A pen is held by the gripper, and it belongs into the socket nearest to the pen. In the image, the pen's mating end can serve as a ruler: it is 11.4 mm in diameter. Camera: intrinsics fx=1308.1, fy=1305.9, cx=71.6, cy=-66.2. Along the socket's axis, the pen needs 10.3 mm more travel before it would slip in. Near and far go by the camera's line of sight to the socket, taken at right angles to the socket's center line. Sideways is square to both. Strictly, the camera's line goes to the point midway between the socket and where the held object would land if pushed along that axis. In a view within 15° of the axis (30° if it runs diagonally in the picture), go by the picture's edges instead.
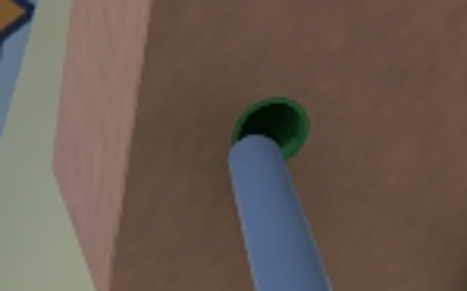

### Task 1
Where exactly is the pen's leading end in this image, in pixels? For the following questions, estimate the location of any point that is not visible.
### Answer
(252, 152)
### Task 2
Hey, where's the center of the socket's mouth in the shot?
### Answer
(271, 132)
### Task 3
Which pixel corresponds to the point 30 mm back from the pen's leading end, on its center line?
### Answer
(282, 254)
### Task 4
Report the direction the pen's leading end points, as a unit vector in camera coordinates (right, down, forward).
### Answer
[-0.04, -0.41, 0.91]
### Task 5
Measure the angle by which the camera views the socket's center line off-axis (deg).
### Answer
38 degrees
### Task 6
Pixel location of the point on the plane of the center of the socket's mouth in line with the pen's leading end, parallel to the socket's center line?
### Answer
(235, 123)
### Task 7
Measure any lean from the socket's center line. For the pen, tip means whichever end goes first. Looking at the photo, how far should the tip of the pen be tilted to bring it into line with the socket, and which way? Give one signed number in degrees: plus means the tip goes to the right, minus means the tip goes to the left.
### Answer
-9°
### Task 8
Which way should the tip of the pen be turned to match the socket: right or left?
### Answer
Left
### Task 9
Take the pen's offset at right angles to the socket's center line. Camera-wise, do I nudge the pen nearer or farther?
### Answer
farther
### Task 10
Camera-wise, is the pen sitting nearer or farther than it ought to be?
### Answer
nearer
